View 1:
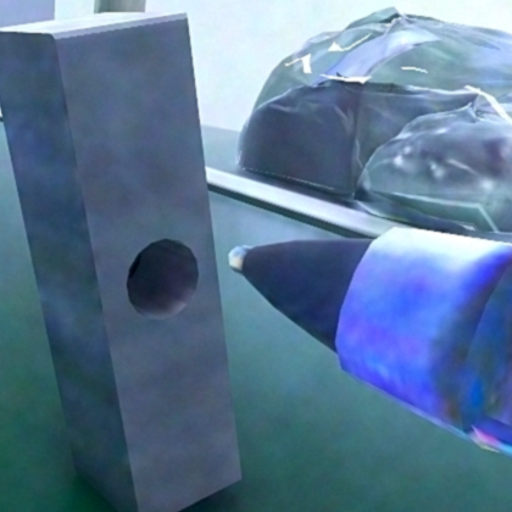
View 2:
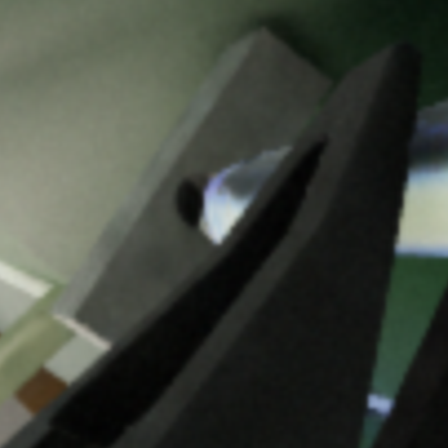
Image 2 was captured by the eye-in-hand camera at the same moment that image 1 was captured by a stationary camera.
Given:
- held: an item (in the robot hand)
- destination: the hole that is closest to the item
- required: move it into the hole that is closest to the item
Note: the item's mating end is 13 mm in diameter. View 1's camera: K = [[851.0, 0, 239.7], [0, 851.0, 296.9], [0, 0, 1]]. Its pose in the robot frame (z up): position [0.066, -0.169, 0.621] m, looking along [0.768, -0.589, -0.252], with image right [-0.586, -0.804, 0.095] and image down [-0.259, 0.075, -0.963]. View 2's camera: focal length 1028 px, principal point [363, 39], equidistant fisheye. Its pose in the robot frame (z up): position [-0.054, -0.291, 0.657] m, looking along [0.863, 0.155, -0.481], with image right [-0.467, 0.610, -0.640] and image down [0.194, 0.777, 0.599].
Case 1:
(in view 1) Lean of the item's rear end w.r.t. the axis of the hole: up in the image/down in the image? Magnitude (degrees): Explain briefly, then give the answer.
Leading end at [234, 257]
30 mm back along its center line: [379, 304]
If it were straight, that would be at [373, 310]
The difference has a component of 7.7 px up in the image
At about 7.98 px/mm, that's 7.7 / 7.98 = 1.0 mm
Its rear end leans asin(1.0 / 30) = 2° that way, so its leading end points down in the image
Answer: up, 2 degrees
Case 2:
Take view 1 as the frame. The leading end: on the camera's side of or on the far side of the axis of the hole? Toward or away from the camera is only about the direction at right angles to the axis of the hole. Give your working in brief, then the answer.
View 1: leading end at [234, 257], hole at [163, 279]
View 2: leading end at [206, 222], hole at [203, 200]
Let g be the gap along the axis, d the offset away from view 1's camera, and s the offset downward in view 1
s ≈ -7.9 mm
In view 1 it looks 8.2 mm out along the axis: 0.57 g + 0.82 d + 0.04 s = 8.2
In view 2 it looks 5.0 mm across the axis (down is positive): -0.98 d - 0.18 s = 5.0
Solving: g = 20.2 mm, d = -3.7 mm
Answer: camera's side
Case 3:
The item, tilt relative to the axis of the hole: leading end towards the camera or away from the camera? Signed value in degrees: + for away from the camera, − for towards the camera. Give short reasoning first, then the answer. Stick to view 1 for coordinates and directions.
If it were straight, the item would be seen about 38° from end-on
It's seen about 40° from end-on
Its rear end leans 40 - 38 = 2° away from the camera, so its leading end points towards the camera
Answer: -2
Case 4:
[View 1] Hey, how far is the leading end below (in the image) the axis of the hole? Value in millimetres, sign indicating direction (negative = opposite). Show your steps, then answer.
Leading end at [234, 257], hole at [163, 279]
Gap along the axis ≈ 20.3 mm
Pushed straight in, it lands at [165, 230]
Its miss has a component of 45.8 px up in the image
Scale that way ≈ 5.82 px/mm
Offset = 45.8 / 5.82 = 7.9 mm
Answer: -7.9
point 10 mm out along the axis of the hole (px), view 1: [195, 294]
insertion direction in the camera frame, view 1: [-0.59, -0.26, 0.77]
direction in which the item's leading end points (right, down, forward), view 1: [-0.61, -0.23, 0.76]
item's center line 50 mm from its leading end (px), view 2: [287, 211]
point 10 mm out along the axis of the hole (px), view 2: [216, 198]
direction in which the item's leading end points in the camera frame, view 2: [-0.43, 0.20, 0.88]
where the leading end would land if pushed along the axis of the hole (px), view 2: [179, 224]
